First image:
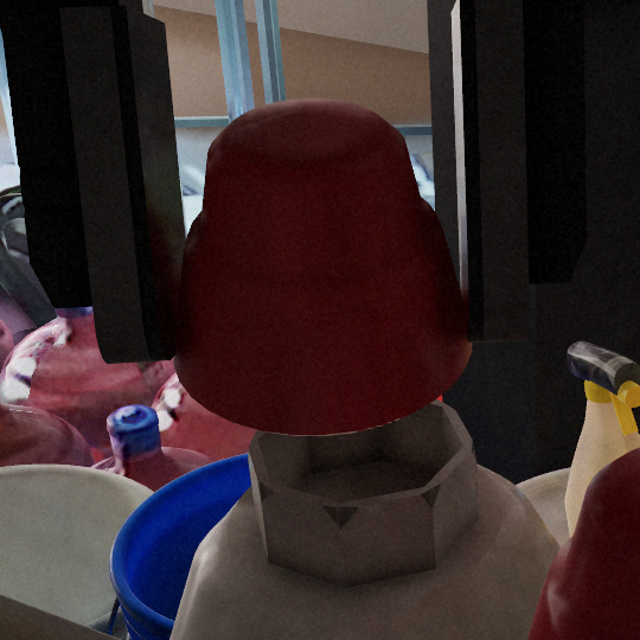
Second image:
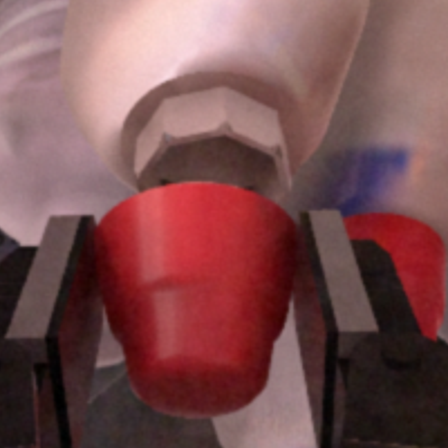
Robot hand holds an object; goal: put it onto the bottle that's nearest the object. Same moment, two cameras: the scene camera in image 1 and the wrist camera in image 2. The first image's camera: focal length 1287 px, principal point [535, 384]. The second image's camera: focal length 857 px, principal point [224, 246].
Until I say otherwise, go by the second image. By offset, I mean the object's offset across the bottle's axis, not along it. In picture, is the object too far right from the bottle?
No

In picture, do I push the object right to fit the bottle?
Yes

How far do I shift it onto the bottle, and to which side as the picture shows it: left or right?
3.3 mm to the right

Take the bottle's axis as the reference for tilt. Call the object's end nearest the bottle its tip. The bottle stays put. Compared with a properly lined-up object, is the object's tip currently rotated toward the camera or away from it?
The tip is rotated 7° toward the camera.

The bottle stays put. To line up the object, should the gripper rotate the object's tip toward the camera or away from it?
Rotate the tip 7° away from the camera.
